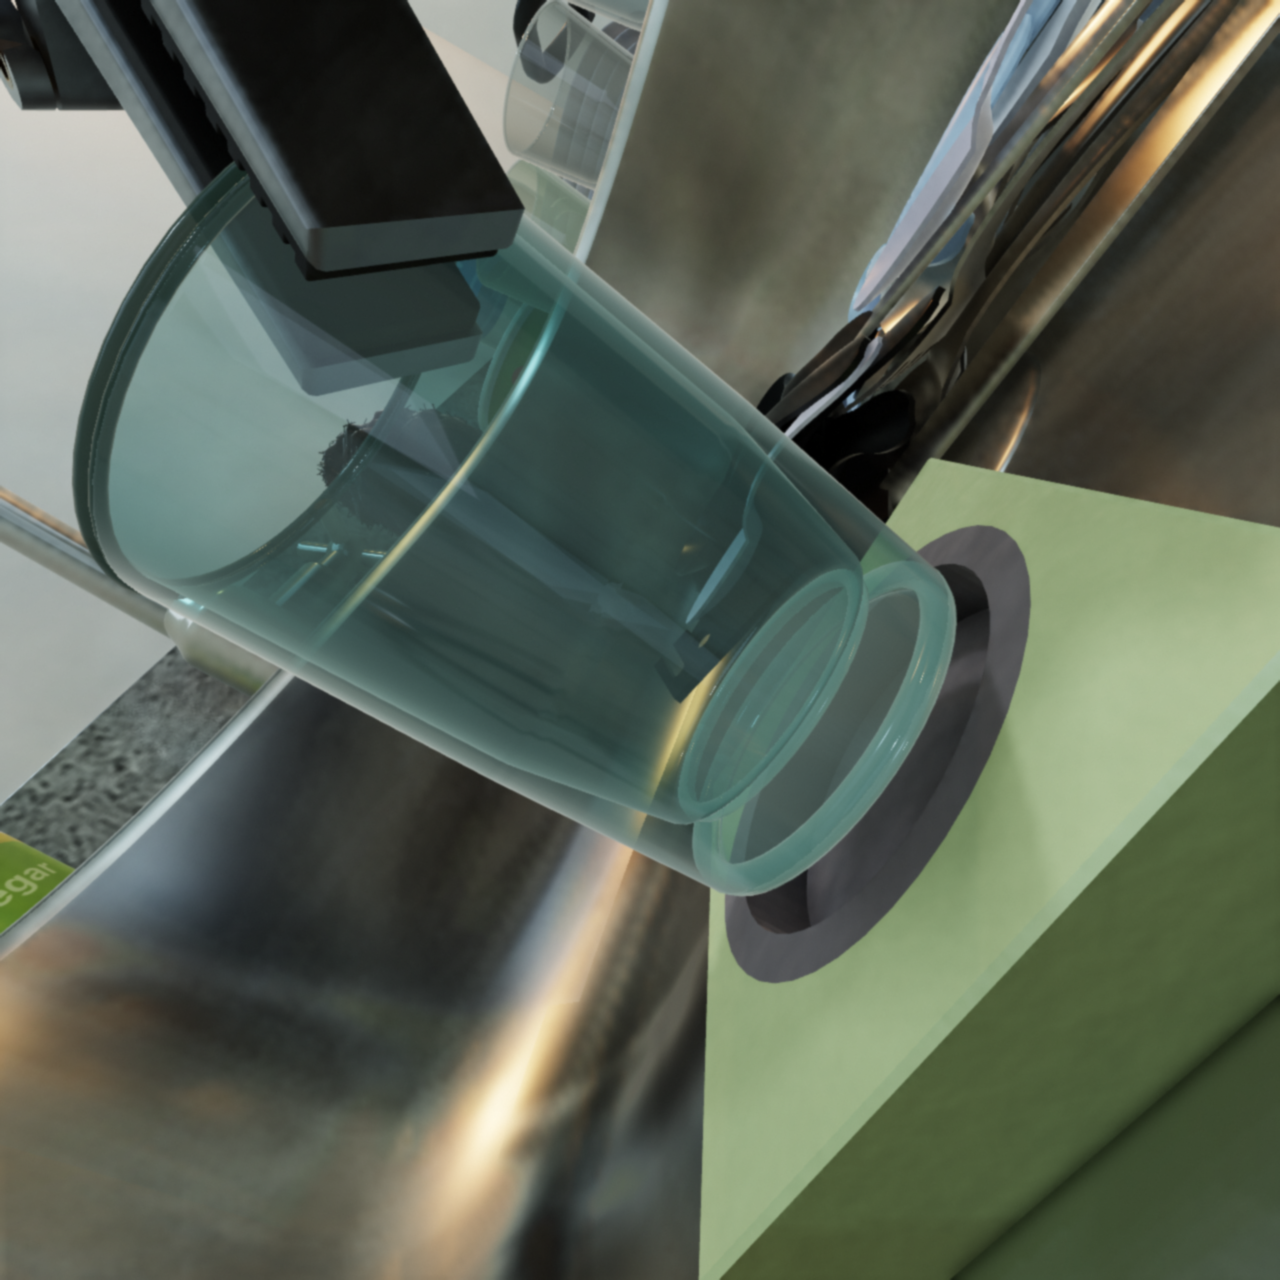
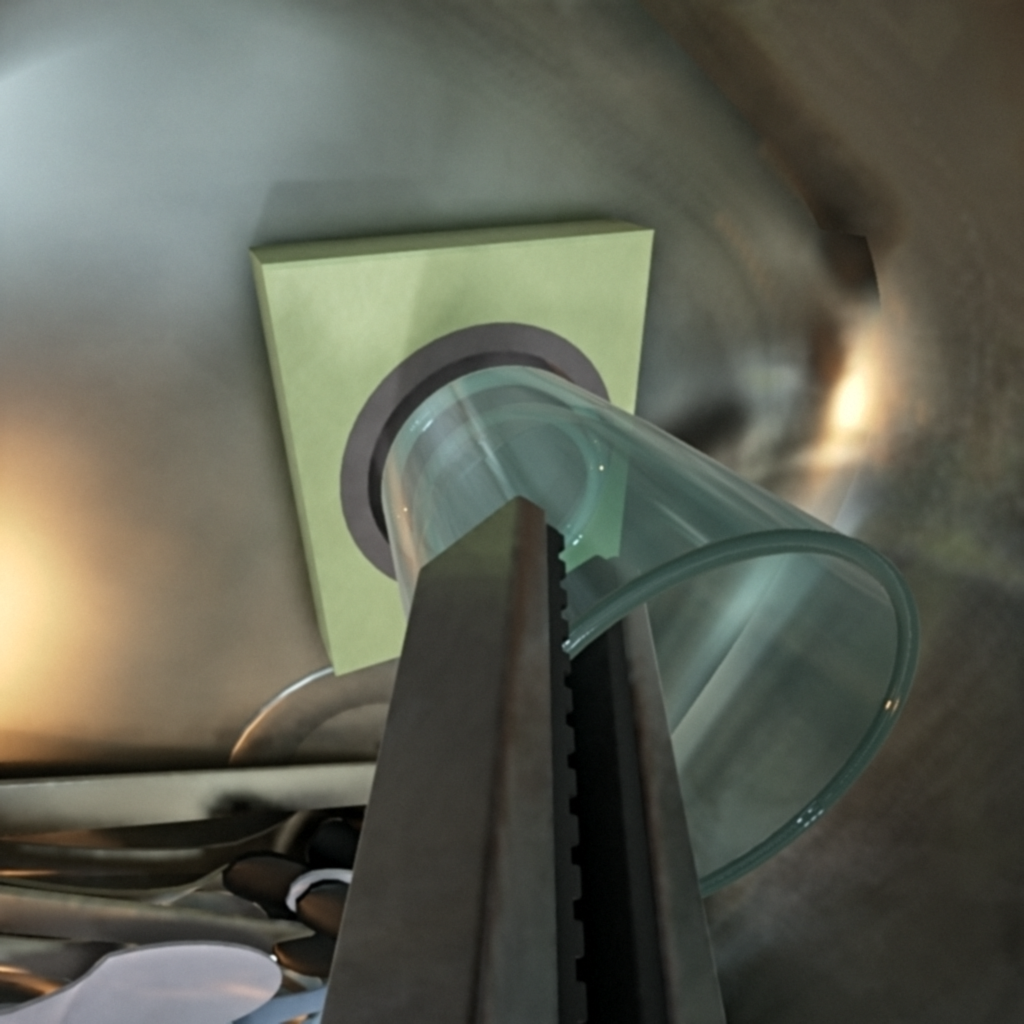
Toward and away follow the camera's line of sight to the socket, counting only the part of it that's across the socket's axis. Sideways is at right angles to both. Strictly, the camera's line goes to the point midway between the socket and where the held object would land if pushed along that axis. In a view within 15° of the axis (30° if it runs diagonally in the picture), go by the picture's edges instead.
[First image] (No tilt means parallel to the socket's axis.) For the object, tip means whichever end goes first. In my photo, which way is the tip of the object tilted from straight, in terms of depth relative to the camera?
Away from the camera
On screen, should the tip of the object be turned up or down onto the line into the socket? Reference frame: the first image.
up
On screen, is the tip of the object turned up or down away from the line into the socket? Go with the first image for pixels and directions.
down
